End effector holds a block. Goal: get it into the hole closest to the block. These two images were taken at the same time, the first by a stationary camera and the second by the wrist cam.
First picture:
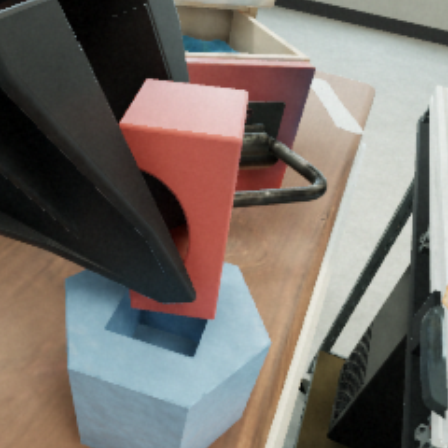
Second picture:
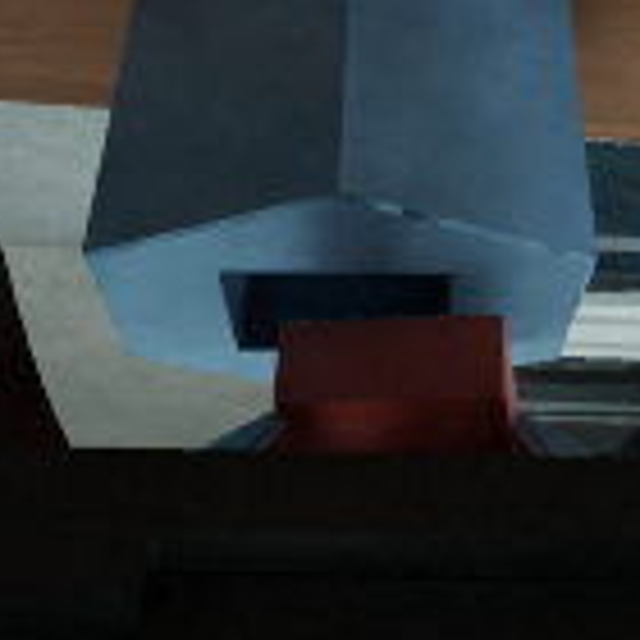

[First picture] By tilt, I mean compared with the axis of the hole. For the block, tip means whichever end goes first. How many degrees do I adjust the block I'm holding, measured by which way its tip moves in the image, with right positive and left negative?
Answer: -3°
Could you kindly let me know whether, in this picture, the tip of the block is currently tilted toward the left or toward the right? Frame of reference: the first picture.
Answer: The tip is tilted toward the right.
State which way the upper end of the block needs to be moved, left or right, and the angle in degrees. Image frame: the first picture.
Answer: Right, 3 degrees
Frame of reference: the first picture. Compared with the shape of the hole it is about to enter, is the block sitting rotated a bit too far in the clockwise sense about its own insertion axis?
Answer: No
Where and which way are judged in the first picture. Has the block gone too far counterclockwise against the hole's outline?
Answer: Yes
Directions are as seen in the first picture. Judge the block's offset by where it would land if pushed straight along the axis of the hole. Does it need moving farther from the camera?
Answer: No.
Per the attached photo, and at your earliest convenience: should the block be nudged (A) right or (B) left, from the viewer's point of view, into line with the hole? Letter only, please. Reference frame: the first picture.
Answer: B
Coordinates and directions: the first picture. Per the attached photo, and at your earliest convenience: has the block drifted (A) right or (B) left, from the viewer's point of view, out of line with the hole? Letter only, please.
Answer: A
